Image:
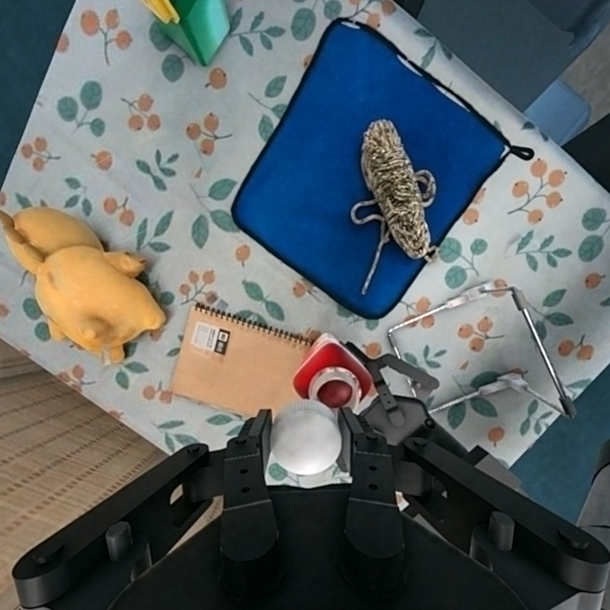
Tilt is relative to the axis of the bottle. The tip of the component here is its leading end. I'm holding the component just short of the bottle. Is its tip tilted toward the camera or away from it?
Toward the camera.

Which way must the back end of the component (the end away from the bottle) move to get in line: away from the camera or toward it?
Toward it

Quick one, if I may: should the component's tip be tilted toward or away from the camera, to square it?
Away

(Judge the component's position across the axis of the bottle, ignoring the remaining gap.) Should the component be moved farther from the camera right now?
No

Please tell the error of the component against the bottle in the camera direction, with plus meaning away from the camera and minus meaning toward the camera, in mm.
+9 mm

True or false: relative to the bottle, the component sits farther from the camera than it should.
True

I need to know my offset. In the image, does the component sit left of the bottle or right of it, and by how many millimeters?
Left of it, 22 mm

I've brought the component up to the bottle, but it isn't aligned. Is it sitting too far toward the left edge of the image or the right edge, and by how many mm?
The left edge, 22 mm
